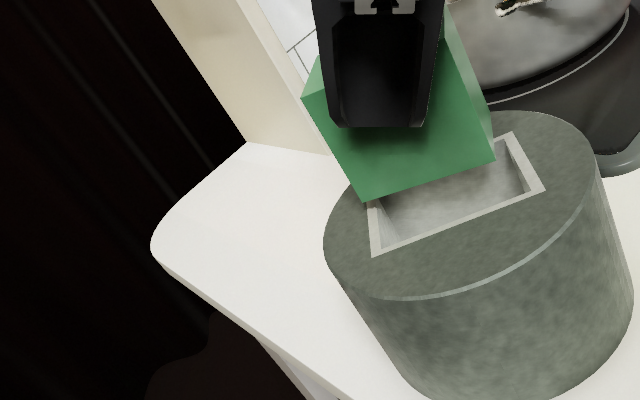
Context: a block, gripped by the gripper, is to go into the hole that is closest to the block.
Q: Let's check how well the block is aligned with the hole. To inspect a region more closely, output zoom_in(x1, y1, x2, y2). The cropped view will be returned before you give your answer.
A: zoom_in(300, 60, 600, 360)
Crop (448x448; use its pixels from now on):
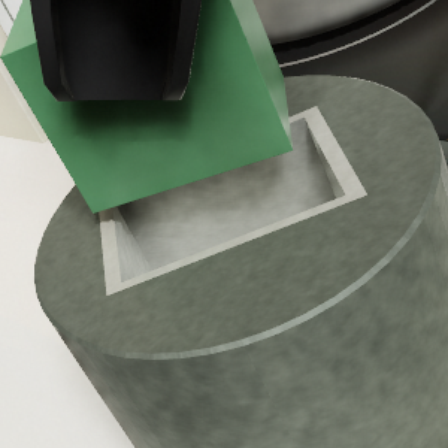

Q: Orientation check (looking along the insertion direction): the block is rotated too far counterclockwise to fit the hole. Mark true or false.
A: False

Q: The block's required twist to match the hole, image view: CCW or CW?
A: CCW

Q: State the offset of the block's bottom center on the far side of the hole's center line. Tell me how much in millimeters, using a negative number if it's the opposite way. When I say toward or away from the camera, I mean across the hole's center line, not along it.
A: 13.9

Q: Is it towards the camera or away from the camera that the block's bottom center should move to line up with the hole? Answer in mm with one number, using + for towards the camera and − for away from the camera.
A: 13.9

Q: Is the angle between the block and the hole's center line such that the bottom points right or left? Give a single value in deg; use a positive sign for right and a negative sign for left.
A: 0.4

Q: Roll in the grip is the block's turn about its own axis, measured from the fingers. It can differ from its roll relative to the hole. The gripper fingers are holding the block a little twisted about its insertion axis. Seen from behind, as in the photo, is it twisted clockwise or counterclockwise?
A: Clockwise

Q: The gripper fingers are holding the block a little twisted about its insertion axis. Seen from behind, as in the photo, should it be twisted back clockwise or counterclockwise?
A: Counterclockwise

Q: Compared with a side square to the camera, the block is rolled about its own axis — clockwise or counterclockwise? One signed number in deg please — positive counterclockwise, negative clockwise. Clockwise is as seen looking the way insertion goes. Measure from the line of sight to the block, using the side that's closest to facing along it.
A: -15.0

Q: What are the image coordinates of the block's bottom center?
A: [189, 144]

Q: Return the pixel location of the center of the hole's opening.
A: [216, 196]

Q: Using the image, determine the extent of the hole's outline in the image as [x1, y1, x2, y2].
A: [111, 117, 345, 282]

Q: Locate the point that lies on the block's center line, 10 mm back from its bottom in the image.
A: [169, 103]

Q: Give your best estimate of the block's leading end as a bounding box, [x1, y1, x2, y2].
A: [92, 76, 293, 213]

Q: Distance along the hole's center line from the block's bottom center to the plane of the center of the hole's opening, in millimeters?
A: 4.3 mm

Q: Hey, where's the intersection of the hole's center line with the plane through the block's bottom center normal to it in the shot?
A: [207, 179]

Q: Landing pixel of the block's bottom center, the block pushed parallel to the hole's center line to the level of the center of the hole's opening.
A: [197, 161]

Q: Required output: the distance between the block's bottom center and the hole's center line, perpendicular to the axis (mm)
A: 13.9 mm
